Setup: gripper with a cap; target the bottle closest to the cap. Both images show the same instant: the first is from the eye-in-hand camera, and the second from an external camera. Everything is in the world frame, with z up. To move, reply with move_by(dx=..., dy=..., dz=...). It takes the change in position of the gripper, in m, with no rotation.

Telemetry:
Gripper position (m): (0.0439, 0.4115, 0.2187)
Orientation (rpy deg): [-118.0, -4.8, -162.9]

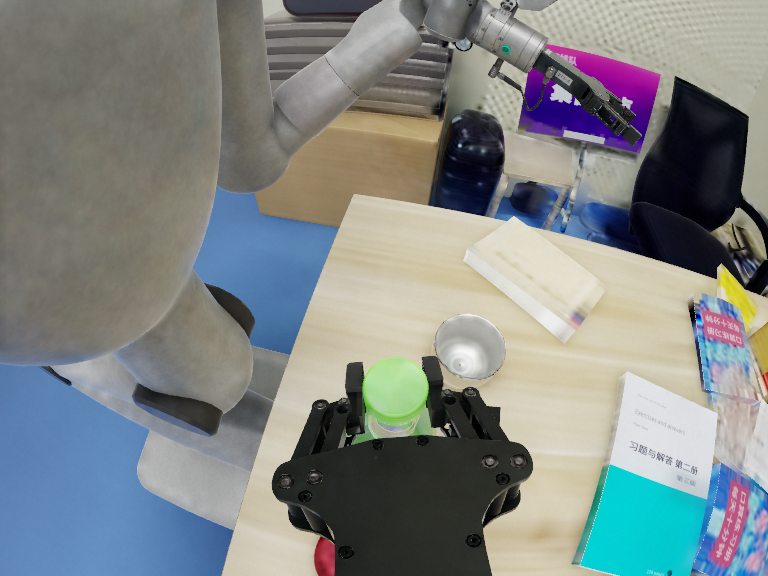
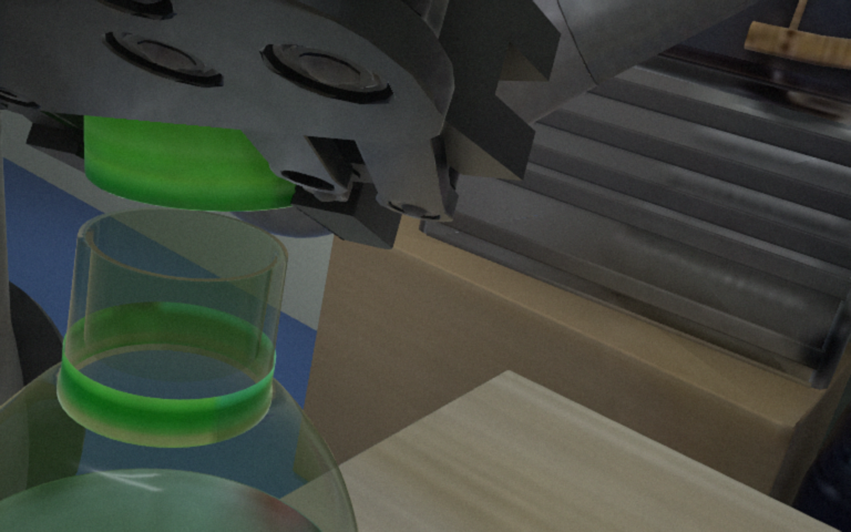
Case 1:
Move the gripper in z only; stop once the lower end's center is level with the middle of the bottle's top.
move_by(dx=0.0000, dy=0.0000, dz=-0.0076)
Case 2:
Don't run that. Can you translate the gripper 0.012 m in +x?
move_by(dx=0.0120, dy=0.0000, dz=0.0000)
